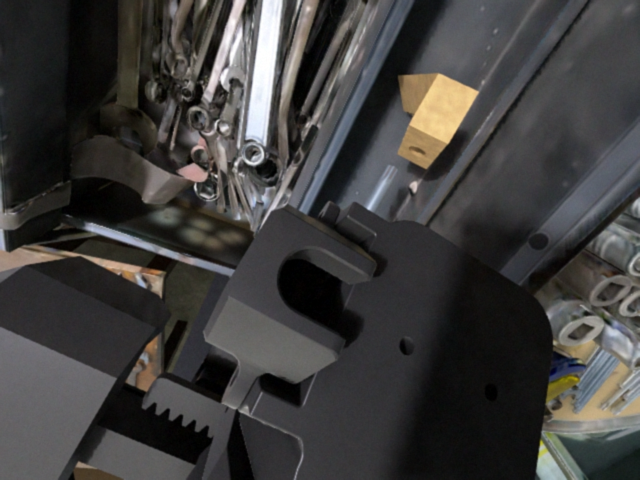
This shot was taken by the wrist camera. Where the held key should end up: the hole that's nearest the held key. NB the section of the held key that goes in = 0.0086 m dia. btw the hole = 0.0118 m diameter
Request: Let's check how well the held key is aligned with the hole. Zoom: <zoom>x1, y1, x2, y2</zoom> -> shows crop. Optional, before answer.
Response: <zoom>350, 130, 450, 230</zoom>
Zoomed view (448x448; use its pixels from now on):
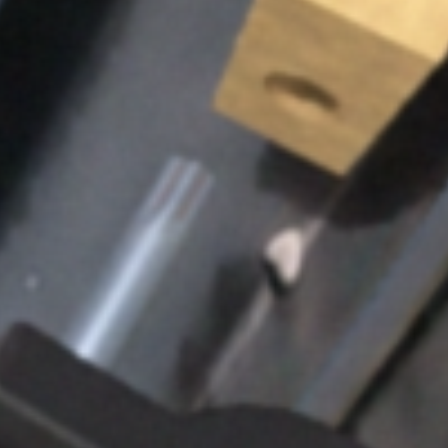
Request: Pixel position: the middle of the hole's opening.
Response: (302, 98)
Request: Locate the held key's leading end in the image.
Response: (193, 170)
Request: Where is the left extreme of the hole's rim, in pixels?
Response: (263, 78)
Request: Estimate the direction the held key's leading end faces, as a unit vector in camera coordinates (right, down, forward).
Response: [0.51, -0.86, 0.04]
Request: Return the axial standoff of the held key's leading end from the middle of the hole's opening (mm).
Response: 13.8
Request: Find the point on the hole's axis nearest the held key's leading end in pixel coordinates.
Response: (250, 188)
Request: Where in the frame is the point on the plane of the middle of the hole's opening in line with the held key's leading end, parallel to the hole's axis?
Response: (244, 83)
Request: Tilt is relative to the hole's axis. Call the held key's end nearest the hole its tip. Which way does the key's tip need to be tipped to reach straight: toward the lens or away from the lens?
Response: Toward the lens, by 5°.
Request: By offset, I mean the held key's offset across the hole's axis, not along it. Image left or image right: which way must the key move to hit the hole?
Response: Image right
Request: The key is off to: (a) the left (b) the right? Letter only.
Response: a
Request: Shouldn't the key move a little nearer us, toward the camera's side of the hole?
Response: Yes
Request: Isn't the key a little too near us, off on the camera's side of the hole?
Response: No
